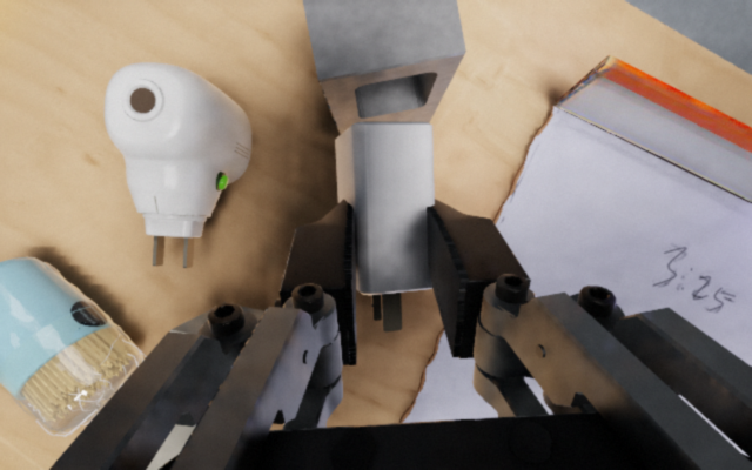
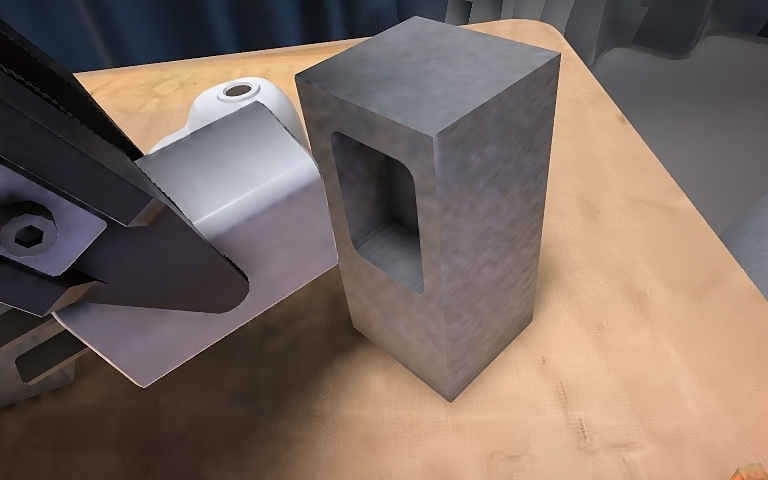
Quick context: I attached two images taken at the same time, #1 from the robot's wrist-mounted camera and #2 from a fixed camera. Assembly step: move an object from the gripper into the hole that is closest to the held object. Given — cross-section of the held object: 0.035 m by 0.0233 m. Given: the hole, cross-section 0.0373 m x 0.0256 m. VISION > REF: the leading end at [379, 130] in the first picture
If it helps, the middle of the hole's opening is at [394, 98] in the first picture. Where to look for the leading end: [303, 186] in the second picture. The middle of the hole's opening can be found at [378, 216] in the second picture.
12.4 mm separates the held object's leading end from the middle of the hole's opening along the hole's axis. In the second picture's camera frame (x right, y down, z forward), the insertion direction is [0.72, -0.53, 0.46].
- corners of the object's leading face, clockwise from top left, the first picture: [333, 138], [353, 120], [436, 120], [397, 137]
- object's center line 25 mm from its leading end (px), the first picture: [382, 211]
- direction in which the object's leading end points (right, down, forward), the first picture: [-0.04, -0.99, -0.11]
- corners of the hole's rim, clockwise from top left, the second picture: [327, 126], [413, 167], [425, 299], [353, 251]
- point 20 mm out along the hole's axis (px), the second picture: [309, 264]
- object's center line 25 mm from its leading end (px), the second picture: [194, 249]
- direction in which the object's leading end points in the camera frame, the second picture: [0.80, -0.52, 0.31]
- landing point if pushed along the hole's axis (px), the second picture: [347, 159]
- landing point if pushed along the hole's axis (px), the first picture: [371, 90]

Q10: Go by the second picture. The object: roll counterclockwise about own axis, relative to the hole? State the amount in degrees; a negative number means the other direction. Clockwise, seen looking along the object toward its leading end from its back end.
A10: -14

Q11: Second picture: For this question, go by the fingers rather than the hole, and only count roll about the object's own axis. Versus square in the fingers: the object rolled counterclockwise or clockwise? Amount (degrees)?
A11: 13° clockwise

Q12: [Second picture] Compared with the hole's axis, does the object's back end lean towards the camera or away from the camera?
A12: away

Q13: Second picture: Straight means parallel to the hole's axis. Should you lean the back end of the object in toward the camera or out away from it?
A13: toward
